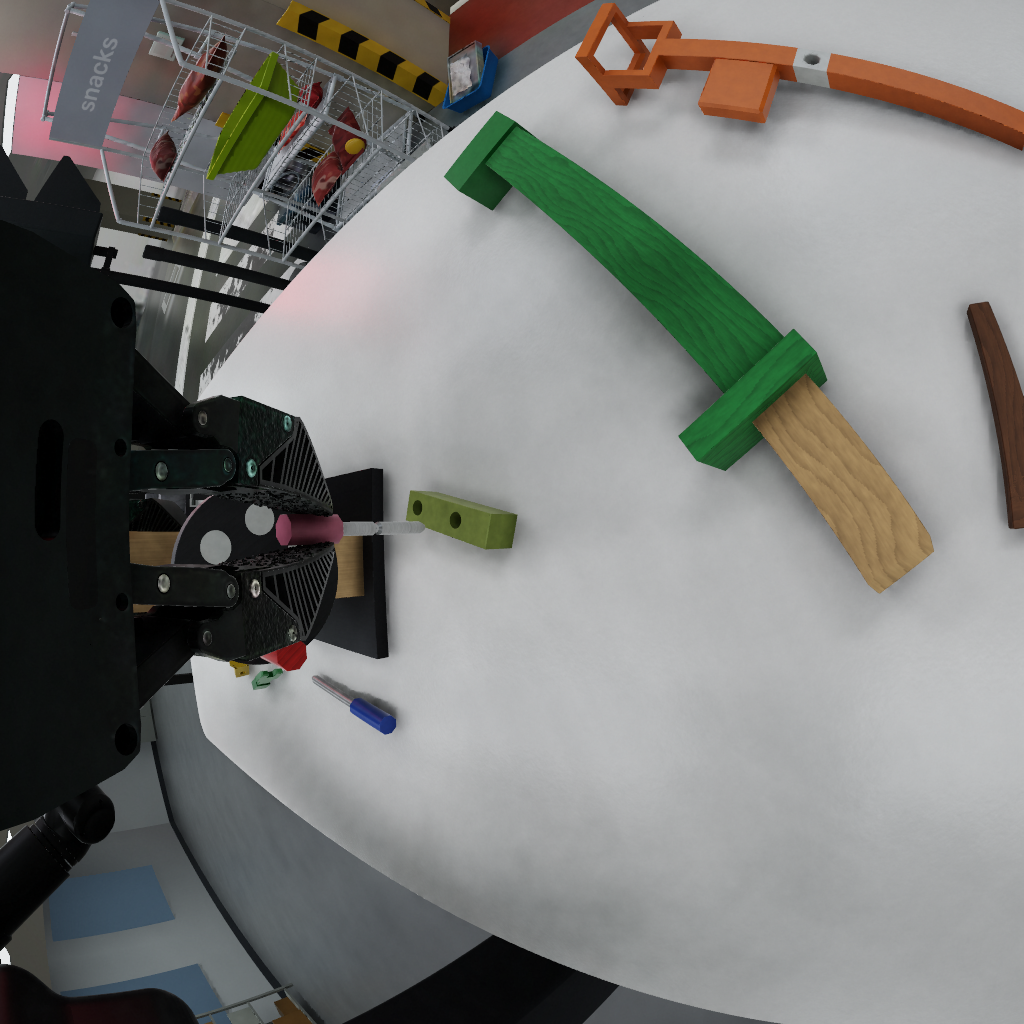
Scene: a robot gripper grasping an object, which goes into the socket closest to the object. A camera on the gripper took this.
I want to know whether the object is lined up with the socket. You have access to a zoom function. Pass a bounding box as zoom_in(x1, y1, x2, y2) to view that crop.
zoom_in(360, 470, 480, 590)
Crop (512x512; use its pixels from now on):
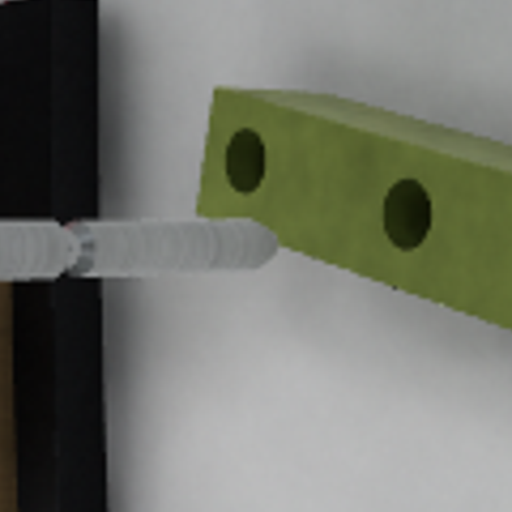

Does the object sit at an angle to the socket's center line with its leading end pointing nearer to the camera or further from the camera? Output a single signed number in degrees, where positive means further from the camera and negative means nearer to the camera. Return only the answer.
9

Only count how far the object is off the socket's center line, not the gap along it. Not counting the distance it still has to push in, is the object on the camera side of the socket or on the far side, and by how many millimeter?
On the far side, 2 mm.

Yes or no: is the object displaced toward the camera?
No
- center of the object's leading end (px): (269, 245)
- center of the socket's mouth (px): (406, 214)
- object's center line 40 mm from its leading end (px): (9, 250)
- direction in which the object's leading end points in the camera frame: [0.53, 0.01, 0.85]
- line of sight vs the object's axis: 42°
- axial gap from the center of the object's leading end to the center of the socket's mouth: 20 mm
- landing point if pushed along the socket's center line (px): (398, 245)
